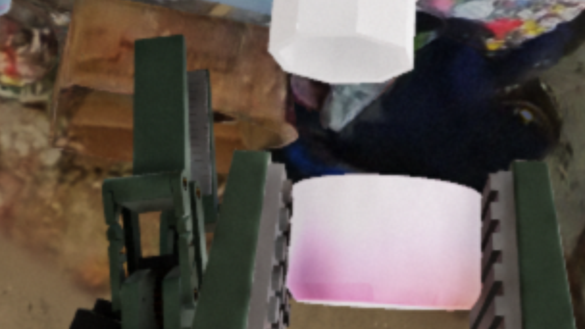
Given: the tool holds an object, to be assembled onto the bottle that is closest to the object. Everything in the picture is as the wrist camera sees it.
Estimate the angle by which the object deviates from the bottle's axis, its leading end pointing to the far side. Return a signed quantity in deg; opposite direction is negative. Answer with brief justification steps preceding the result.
If it were straight, the object would be seen about 79° from end-on
It's seen about 79° from end-on
Its back end leans 79 - 79 = 0°
So: 0

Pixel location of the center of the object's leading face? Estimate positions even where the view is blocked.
(386, 194)

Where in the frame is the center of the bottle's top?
(341, 60)

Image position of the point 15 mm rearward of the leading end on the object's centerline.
(382, 298)

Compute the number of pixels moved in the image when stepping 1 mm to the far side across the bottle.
2.4

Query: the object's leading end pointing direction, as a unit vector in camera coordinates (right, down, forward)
[0.05, -0.96, 0.26]

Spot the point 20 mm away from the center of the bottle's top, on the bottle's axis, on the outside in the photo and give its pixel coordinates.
(333, 186)

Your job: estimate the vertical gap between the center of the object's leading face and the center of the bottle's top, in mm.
20.7 mm

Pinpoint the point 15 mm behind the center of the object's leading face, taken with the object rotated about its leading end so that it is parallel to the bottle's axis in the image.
(382, 298)

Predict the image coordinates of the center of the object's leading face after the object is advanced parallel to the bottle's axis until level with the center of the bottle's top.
(392, 61)
